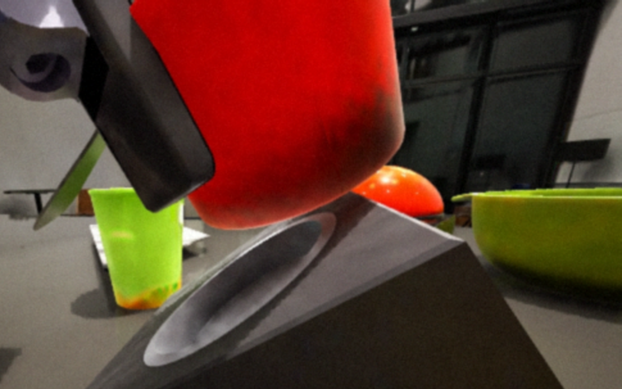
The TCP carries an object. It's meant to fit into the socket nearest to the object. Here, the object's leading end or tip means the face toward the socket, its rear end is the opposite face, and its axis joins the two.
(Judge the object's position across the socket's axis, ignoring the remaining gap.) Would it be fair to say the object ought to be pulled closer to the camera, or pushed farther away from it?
pulled
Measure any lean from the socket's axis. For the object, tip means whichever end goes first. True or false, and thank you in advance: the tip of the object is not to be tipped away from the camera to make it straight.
True
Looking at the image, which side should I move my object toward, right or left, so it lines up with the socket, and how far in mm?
Left, 30 mm
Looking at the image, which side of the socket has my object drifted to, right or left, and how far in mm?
Right, 30 mm
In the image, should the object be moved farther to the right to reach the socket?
No
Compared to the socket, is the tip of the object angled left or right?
Left.
